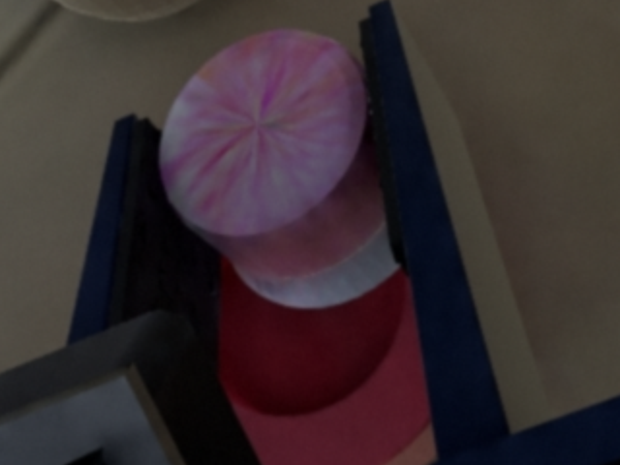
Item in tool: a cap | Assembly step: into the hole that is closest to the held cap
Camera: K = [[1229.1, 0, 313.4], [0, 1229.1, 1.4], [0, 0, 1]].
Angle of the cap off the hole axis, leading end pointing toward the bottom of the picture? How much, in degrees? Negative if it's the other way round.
8
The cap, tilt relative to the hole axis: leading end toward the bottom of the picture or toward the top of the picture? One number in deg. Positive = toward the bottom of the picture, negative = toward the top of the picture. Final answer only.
8
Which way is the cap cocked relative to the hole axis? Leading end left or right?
Right
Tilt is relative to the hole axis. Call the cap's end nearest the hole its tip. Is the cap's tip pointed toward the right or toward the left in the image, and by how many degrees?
Toward the right, 6°
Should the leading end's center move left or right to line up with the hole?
Left
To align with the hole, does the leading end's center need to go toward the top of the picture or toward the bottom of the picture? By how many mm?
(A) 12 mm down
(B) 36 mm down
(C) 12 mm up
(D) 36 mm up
A
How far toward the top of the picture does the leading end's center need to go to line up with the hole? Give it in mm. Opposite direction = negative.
-12
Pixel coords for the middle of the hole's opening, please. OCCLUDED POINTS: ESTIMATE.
(290, 292)
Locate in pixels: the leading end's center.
(325, 193)
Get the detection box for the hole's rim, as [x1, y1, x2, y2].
[181, 177, 405, 415]
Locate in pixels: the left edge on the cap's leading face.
(221, 209)
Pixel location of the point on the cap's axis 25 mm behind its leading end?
(259, 125)
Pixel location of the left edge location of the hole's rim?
(180, 300)
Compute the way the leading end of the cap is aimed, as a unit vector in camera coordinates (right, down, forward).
[0.41, 0.53, 0.75]
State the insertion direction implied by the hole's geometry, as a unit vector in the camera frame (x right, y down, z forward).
[0.31, 0.42, 0.85]
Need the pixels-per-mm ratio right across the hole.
5.4
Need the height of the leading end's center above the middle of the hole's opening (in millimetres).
17 mm
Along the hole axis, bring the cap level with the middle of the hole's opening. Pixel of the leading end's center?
(355, 222)
